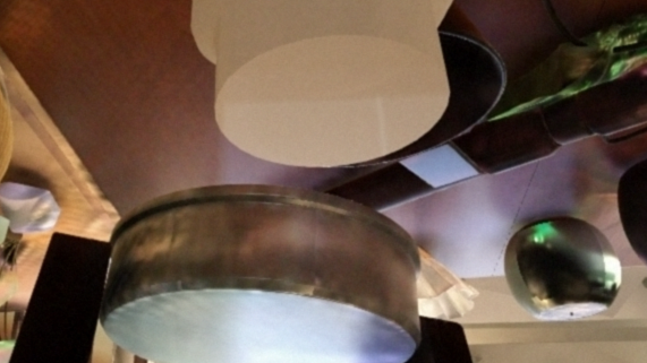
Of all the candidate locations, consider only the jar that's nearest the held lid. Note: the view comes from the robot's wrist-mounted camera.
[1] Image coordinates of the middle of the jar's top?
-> (329, 112)

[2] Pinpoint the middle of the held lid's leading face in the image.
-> (262, 261)

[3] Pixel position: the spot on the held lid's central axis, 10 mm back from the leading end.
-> (257, 330)

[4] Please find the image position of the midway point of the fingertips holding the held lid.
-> (249, 300)

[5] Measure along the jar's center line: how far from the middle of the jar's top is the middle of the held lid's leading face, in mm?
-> 25.4 mm

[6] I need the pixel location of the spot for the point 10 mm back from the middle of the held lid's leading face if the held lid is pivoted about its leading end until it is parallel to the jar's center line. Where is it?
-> (263, 332)

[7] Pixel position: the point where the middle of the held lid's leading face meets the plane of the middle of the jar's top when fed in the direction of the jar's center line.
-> (260, 114)

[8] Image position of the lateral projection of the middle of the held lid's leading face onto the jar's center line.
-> (340, 260)

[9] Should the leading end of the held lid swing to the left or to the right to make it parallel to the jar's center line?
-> left

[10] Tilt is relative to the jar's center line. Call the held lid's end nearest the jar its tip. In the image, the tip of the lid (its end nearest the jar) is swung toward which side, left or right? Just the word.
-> right

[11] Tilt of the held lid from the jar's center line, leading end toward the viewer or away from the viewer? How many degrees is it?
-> away, 4.8°

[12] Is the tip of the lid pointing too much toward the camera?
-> No

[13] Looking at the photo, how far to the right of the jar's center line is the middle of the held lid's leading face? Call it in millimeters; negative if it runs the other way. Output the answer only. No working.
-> -11.2

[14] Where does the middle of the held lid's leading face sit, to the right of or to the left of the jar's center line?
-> left
